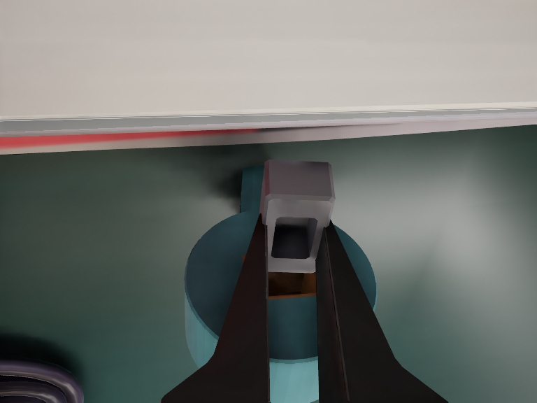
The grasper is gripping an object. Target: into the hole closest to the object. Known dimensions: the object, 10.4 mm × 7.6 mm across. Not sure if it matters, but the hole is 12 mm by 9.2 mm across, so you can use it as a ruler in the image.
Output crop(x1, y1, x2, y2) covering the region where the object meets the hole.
crop(110, 120, 360, 370)
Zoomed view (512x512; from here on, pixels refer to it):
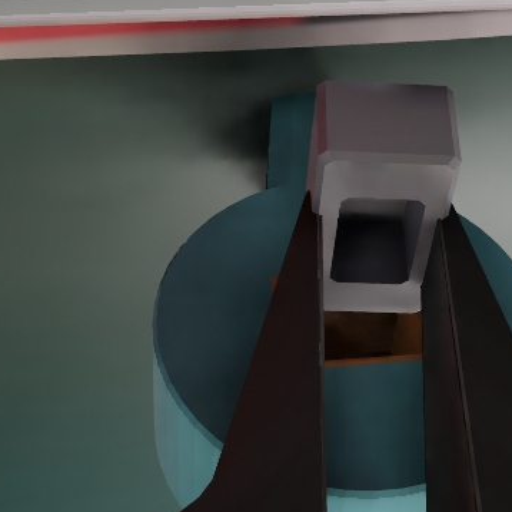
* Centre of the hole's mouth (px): (352, 317)
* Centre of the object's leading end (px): (360, 278)
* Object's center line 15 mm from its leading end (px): (381, 161)
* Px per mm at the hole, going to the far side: 8.6
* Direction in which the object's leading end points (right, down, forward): [-0.08, 0.66, 0.75]
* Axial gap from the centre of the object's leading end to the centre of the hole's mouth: 8 mm
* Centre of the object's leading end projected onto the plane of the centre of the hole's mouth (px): (351, 333)
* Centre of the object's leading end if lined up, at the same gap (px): (361, 261)
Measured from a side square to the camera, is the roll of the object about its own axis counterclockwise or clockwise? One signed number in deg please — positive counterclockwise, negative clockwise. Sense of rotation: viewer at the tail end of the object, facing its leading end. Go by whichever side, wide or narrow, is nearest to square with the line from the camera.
10
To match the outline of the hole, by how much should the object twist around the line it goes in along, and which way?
Anticlockwise, 7°.
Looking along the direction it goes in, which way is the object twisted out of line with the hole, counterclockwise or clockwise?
It's twisted 7° clockwise out of line.
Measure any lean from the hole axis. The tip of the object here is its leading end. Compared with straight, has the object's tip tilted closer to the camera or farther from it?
Farther from the camera.
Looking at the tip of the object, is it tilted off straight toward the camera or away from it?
Away
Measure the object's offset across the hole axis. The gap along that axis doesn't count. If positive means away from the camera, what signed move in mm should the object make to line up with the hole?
+2 mm
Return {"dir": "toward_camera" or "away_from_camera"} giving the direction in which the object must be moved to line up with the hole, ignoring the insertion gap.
{"dir": "away_from_camera"}
